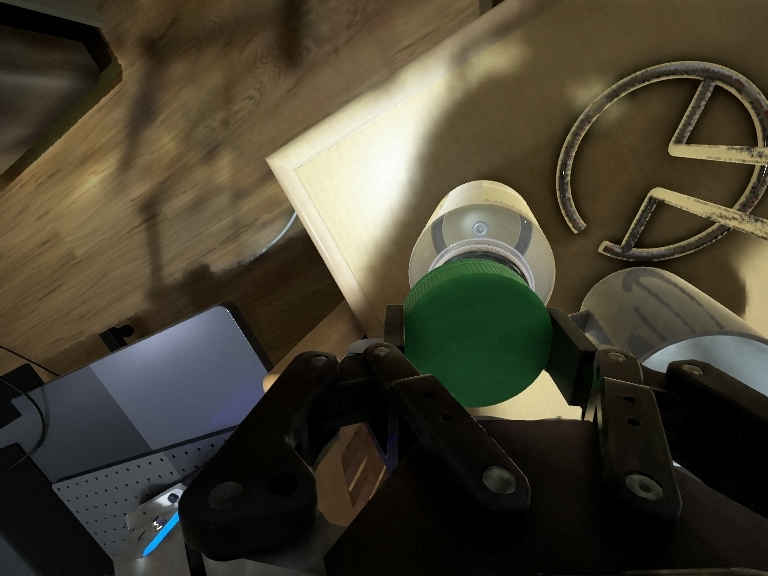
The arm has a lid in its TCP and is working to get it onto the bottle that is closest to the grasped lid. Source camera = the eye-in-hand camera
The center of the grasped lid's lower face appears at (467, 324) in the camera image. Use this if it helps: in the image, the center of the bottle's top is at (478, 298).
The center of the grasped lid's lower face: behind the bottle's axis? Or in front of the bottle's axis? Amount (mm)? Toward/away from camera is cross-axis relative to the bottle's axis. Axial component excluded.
1.6 mm behind

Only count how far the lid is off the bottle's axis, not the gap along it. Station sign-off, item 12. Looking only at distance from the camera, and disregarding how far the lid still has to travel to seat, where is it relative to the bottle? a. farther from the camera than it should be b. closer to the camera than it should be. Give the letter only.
a

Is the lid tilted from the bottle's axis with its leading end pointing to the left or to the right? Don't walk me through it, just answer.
Left

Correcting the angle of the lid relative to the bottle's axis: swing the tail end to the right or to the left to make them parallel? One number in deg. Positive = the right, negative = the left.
-11.8

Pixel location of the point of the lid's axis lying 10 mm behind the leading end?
(472, 335)

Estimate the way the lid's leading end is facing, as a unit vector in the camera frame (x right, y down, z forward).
[0.02, -0.35, 0.94]

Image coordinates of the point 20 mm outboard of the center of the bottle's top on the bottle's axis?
(477, 316)

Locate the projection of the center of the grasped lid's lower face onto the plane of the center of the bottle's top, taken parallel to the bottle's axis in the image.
(469, 301)

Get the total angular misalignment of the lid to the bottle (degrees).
11.9
